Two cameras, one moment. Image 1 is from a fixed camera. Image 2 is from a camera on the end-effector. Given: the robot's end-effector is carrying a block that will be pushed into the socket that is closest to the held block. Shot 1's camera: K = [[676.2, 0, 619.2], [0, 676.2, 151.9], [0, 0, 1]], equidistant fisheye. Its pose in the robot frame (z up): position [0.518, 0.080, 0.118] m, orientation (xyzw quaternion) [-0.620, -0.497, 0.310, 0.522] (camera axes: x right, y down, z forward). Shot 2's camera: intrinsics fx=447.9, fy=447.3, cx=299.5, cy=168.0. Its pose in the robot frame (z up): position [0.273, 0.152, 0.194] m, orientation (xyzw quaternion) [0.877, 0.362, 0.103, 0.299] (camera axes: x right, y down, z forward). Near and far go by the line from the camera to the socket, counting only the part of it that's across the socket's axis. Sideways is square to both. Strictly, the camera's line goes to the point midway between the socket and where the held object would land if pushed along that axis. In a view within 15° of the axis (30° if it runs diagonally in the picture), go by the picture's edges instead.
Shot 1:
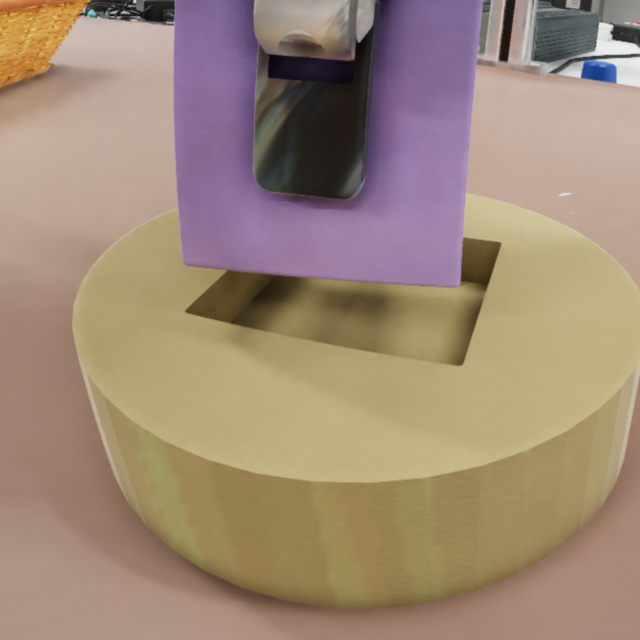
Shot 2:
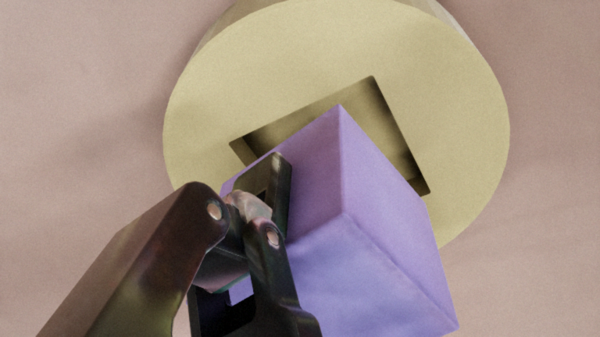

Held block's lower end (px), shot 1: [338, 226]
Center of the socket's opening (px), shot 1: [358, 275]
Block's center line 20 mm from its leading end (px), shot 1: [339, 148]
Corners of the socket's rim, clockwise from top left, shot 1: [183, 312], [292, 211], [502, 242], [462, 366]
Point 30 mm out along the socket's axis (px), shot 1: [358, 162]
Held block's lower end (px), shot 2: [323, 193]
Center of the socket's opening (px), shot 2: [332, 168]
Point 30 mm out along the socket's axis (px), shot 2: [334, 215]
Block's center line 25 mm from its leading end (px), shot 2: [323, 235]
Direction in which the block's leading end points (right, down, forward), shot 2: [0.05, -0.58, 0.81]
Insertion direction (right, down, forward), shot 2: [0.04, -0.60, 0.80]
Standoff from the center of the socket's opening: 13.0 mm
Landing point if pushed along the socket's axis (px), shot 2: [323, 174]
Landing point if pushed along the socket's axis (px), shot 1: [339, 273]
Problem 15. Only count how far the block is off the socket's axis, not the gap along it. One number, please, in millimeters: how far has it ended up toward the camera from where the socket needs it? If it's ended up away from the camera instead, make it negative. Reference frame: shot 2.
-2.9 mm
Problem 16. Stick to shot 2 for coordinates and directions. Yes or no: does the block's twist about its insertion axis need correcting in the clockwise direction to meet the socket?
Yes
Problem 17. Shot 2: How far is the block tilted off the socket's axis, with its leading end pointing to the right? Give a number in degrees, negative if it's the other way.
1
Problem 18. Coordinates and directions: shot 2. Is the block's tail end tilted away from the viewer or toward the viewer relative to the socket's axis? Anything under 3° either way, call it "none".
none
